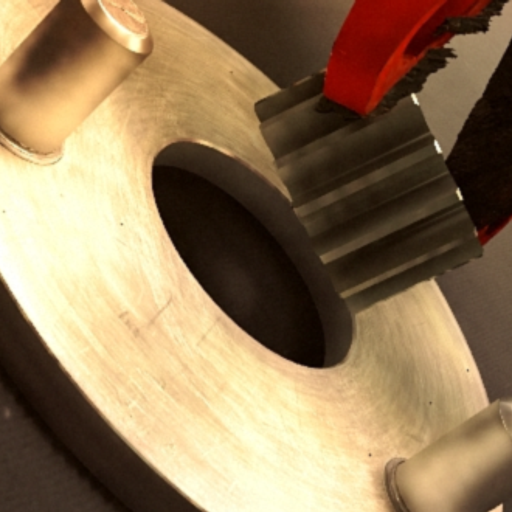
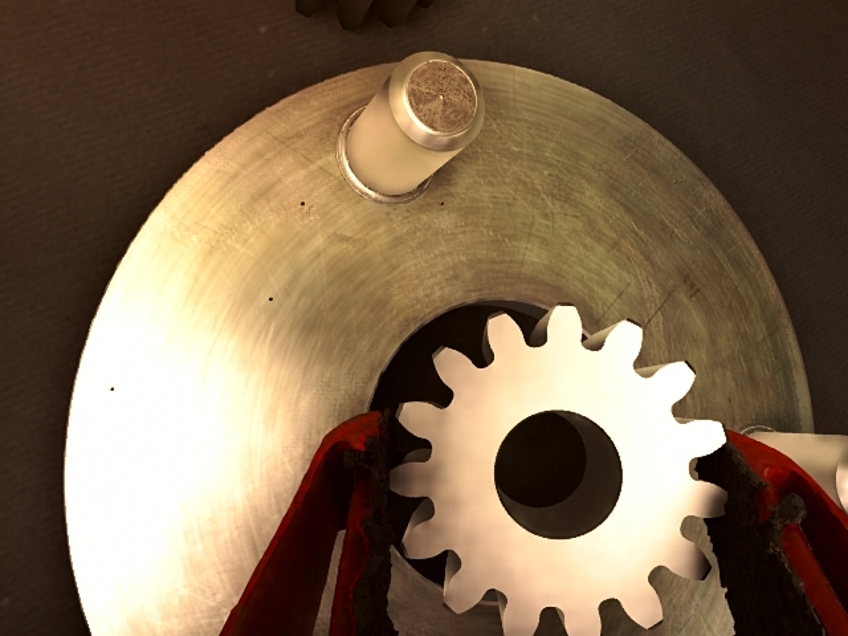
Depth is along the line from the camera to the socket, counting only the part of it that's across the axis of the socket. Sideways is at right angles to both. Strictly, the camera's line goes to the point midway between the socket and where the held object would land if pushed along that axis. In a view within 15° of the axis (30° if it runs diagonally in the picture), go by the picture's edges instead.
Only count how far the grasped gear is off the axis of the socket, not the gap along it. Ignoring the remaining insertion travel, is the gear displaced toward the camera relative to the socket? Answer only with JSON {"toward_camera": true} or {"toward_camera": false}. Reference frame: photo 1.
{"toward_camera": false}
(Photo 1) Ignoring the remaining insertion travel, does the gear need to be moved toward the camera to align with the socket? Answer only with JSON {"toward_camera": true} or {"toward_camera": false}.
{"toward_camera": true}
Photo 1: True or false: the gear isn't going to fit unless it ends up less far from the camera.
True
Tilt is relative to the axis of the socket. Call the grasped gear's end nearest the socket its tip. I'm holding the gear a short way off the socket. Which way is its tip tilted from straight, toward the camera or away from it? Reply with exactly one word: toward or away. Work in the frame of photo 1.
toward
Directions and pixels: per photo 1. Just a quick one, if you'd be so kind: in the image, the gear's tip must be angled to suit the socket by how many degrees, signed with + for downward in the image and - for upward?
+15°
